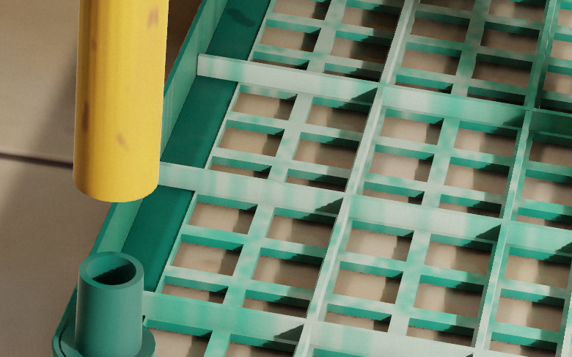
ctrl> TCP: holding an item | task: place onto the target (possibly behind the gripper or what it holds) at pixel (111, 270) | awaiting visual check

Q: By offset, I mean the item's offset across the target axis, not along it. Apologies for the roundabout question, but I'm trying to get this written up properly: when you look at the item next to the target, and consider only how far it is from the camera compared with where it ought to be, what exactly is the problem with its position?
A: It's too close to the camera
